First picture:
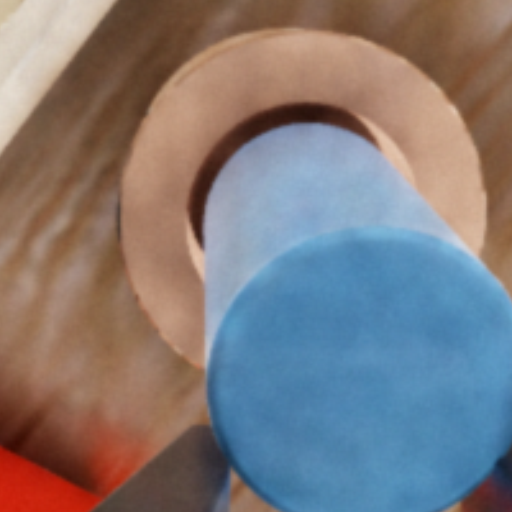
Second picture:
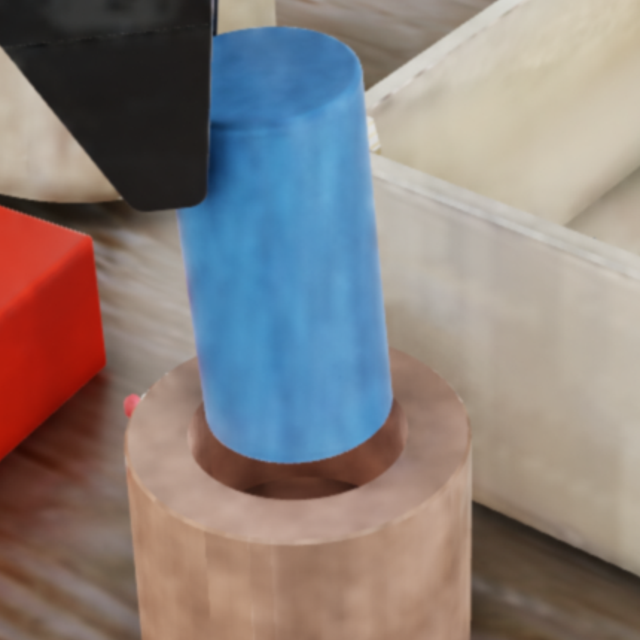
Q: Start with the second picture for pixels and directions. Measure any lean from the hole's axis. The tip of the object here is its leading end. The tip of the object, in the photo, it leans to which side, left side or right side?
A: right
